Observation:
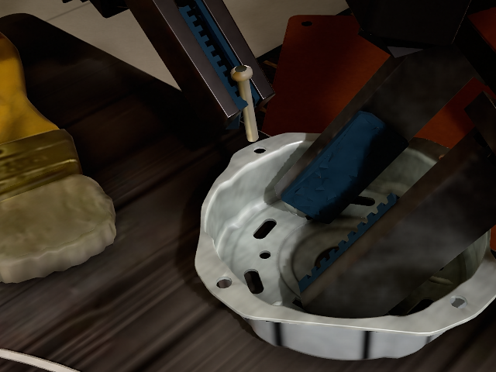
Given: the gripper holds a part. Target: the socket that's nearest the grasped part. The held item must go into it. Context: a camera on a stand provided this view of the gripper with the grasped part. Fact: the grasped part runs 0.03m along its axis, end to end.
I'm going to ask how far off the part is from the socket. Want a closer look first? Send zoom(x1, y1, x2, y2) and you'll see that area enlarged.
zoom(190, 50, 310, 170)
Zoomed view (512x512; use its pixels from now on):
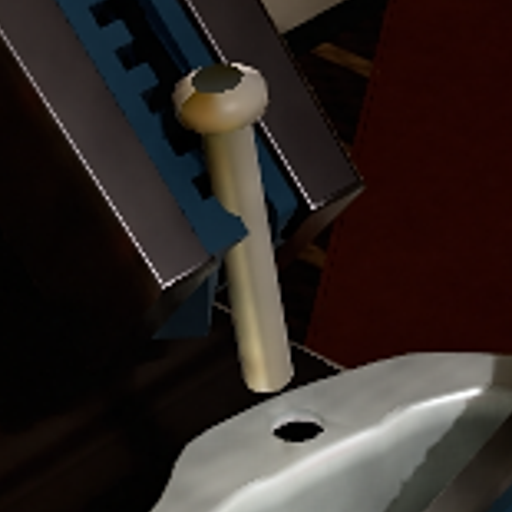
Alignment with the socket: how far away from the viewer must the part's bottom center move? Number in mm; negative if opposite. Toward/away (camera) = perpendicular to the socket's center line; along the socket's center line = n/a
-3
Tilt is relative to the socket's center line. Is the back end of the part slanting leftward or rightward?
It slants leftward.
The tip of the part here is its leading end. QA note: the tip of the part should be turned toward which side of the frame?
Left
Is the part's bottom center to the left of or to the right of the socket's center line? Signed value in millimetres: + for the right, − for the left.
-2
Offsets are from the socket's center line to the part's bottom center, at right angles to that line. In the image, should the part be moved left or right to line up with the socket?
Right
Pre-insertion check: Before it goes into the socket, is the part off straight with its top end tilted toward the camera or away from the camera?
Its top end is tilted 3° toward the camera.
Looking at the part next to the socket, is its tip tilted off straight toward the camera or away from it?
Its tip is tilted off away from the camera.
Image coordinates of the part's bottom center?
[269, 381]
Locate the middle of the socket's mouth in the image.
[297, 425]
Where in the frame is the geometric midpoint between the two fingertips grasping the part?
[219, 272]
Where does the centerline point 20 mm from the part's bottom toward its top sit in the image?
[235, 187]
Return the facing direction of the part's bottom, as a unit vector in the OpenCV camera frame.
[0.14, 0.73, 0.67]
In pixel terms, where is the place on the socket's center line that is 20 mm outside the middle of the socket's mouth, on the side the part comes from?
[284, 224]
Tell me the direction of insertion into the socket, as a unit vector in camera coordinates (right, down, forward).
[0.07, 0.77, 0.63]
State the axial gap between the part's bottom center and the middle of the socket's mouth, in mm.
3
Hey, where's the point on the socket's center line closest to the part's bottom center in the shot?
[295, 397]
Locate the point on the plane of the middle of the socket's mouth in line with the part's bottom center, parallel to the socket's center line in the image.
[271, 409]
